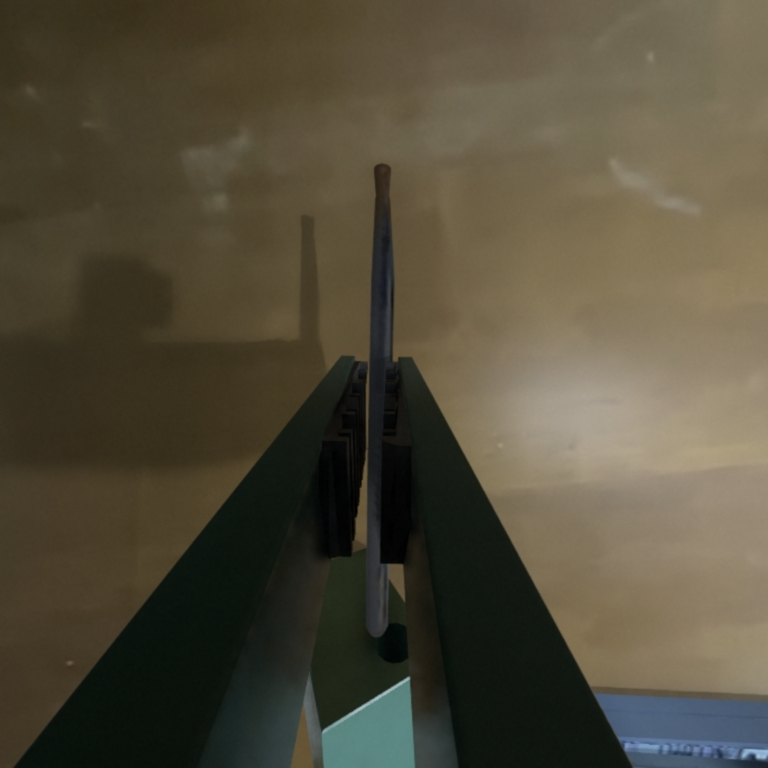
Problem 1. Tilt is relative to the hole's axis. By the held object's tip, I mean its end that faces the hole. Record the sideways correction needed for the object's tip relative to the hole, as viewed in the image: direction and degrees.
Right, 3°

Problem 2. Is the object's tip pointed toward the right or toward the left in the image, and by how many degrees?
Toward the left, 3°

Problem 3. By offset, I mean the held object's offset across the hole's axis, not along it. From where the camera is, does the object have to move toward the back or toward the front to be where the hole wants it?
front

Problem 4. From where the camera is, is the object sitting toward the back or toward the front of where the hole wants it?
back

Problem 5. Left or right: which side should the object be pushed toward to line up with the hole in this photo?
right
